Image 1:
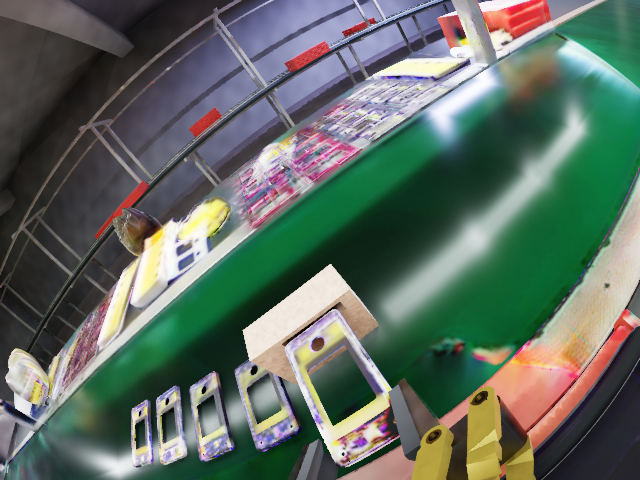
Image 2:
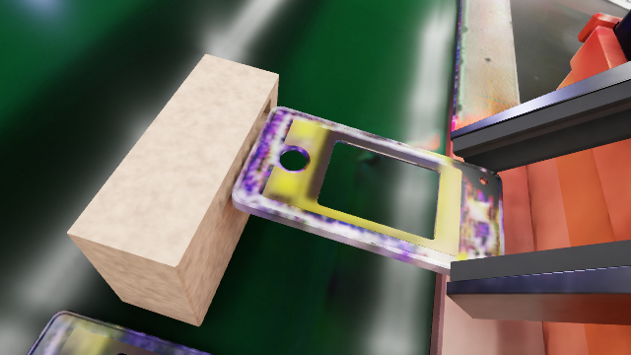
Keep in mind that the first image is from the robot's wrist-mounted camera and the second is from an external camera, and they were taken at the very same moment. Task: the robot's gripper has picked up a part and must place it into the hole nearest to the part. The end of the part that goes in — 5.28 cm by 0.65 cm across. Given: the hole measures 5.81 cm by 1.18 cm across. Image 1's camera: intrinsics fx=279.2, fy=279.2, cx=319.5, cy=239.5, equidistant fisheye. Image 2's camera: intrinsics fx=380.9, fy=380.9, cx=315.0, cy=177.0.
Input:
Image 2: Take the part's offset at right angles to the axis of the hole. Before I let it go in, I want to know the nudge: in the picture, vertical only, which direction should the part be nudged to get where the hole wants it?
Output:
Down
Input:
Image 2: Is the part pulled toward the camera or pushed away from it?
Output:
pulled
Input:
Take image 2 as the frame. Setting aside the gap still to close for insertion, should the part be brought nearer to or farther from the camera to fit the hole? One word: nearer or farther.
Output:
farther
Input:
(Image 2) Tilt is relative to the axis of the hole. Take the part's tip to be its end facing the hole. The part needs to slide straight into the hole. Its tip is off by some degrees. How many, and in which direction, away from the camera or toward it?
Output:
2 degrees, toward the camera.
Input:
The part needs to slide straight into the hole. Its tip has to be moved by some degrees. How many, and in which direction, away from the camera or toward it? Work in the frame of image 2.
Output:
2 degrees, away from the camera.
